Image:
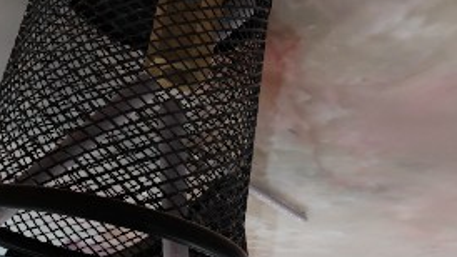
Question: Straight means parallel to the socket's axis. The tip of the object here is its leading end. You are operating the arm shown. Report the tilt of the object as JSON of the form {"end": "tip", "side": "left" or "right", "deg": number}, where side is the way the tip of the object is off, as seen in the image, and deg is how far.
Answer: {"end": "tip", "side": "left", "deg": 14}

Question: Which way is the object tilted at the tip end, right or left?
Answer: Left

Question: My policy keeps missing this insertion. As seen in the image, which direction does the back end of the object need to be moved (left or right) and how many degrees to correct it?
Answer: Left, 14 degrees

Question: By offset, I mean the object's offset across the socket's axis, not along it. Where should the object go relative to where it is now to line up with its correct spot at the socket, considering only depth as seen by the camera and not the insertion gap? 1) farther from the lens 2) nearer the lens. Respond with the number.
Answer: 2

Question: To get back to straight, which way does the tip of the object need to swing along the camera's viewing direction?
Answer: Away from the camera

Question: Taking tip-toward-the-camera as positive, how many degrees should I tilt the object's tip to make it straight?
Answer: -14 degrees

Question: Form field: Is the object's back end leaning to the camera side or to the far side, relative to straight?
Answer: The back end leans 14° to the far side.
